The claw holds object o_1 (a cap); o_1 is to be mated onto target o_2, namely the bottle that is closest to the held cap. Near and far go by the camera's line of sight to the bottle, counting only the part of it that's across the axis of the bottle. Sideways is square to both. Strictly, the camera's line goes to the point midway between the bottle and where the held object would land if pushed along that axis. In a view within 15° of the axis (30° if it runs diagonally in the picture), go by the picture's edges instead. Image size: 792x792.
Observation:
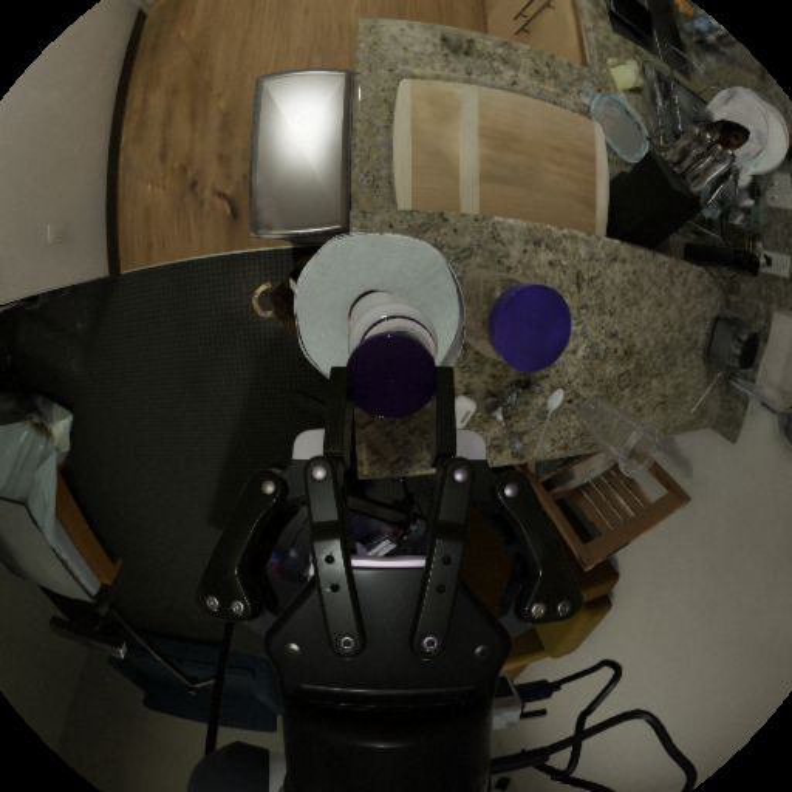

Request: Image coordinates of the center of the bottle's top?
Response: (399, 359)
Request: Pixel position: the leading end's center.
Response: (391, 374)
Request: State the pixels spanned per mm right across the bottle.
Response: 2.1
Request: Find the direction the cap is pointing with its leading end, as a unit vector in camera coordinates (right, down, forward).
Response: [-0.01, -0.46, 0.89]
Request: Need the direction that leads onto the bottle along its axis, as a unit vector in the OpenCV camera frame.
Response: [-0.14, -0.40, 0.91]
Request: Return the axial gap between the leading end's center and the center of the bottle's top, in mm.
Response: 20
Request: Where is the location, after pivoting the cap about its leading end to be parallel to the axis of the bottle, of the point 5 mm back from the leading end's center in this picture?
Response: (392, 379)
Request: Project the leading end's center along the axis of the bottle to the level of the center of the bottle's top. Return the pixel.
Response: (385, 360)
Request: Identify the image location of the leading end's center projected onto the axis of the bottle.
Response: (407, 374)
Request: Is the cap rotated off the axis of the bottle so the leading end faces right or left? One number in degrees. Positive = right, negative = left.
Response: 8.5
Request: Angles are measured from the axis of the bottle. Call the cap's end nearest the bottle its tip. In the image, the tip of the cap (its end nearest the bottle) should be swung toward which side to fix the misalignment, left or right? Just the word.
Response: left
